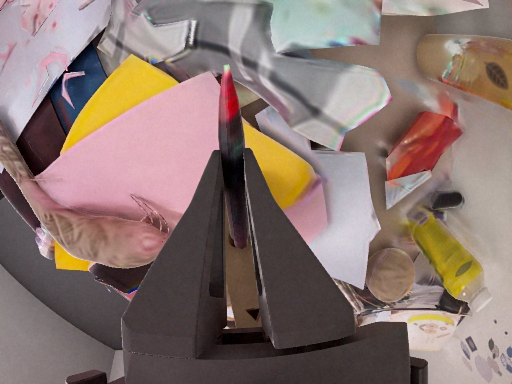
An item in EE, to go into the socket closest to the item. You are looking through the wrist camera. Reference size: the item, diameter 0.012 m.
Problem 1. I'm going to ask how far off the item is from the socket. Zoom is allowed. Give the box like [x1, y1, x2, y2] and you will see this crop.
[190, 200, 290, 300]
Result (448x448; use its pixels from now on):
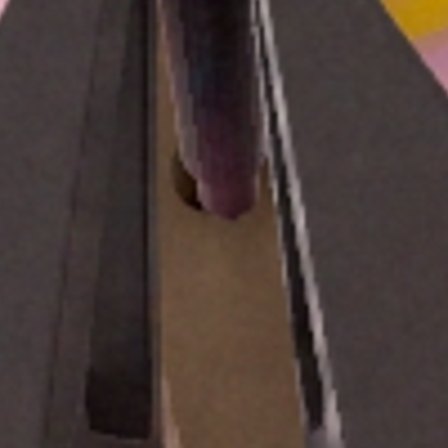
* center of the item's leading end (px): (231, 218)
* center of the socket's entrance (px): (213, 171)
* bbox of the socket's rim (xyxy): [169, 131, 258, 213]
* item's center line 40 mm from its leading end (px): (213, 46)
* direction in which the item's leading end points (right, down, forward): [0.01, 0.71, 0.70]
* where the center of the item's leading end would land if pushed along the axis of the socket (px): (231, 218)
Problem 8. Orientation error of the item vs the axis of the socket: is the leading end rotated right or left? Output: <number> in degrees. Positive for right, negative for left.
4
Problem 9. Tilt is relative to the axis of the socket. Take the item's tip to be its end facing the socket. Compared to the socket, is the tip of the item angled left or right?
Right.
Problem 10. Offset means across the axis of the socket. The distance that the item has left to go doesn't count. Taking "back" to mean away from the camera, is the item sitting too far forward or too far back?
too far forward
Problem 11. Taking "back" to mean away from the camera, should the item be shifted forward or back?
back
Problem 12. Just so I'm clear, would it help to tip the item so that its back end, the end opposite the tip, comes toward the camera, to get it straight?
Yes
